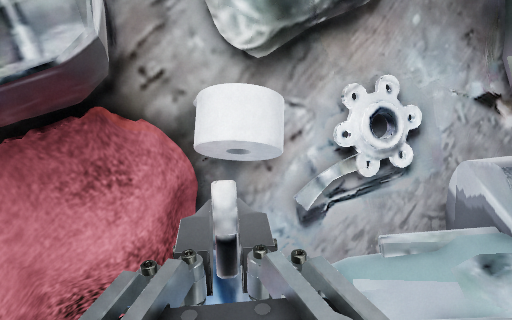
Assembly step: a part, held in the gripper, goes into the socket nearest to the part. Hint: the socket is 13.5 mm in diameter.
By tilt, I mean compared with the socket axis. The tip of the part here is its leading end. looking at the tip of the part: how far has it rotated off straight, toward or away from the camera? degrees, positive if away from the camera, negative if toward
-8°
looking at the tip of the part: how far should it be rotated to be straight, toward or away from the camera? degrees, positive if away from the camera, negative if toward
+8°
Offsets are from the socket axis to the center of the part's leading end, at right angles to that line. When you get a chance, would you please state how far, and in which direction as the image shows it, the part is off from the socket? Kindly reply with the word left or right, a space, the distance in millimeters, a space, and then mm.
left 7 mm
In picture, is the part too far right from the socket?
No
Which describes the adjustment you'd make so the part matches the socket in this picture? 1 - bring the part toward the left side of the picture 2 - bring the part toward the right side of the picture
2
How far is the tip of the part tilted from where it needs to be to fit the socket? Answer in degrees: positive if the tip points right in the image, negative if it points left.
-6°
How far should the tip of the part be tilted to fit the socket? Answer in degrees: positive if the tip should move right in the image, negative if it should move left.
+6°
